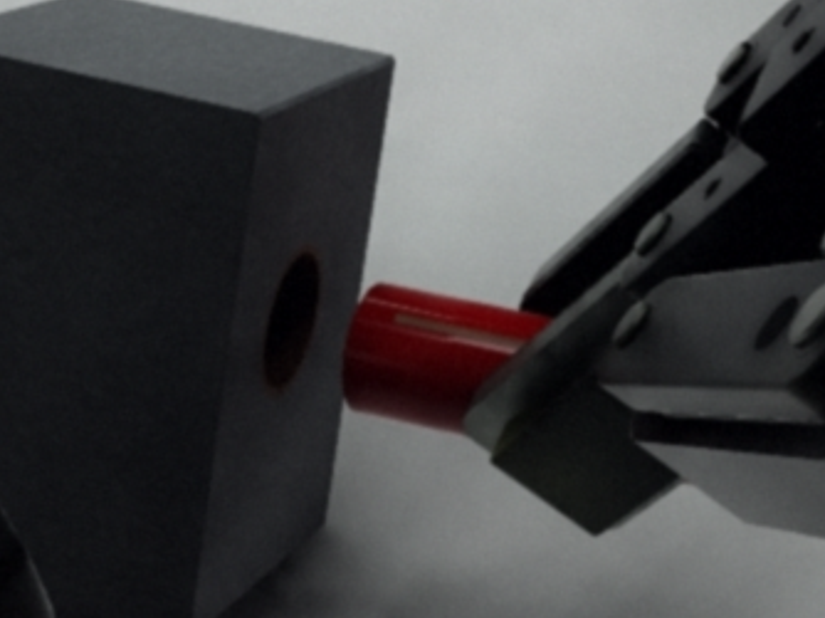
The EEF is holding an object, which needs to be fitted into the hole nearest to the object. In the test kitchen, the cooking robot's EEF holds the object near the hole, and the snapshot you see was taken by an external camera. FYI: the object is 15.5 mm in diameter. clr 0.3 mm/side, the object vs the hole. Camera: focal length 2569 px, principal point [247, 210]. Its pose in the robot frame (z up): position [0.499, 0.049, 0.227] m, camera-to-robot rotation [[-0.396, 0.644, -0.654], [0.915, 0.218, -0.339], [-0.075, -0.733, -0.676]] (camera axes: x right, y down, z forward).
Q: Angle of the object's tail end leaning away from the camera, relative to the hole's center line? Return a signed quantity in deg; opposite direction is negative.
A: -3.2
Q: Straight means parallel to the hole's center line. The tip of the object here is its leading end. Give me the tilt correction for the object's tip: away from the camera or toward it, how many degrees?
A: Toward the camera, 3.2°
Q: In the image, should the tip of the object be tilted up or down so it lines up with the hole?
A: up
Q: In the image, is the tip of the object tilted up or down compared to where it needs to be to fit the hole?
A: down
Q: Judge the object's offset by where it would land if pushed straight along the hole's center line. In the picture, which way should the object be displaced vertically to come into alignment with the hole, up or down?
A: Up
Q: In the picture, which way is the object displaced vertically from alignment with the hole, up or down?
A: Down
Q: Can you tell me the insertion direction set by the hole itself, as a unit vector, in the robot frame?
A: [0.00, -1.00, 0.00]
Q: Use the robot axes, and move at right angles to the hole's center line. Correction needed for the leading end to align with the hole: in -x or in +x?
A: +x
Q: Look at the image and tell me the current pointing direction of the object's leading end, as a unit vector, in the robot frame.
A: [-0.01, -1.00, -0.07]
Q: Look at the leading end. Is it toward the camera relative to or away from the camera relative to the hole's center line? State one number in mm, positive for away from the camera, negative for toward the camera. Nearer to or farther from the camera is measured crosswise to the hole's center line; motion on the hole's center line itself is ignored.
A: 8.2
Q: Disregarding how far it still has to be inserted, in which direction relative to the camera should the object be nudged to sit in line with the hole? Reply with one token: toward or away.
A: toward
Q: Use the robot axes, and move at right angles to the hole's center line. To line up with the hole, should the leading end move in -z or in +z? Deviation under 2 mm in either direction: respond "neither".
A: +z
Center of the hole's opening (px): [292, 320]
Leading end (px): [366, 347]
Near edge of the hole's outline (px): [269, 315]
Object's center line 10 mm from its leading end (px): [447, 364]
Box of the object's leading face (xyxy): [340, 282, 392, 412]
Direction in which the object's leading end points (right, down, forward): [-0.90, -0.18, 0.39]
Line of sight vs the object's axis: 70.3 deg
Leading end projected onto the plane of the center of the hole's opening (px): [311, 333]
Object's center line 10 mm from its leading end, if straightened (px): [447, 367]
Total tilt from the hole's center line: 3.8 deg
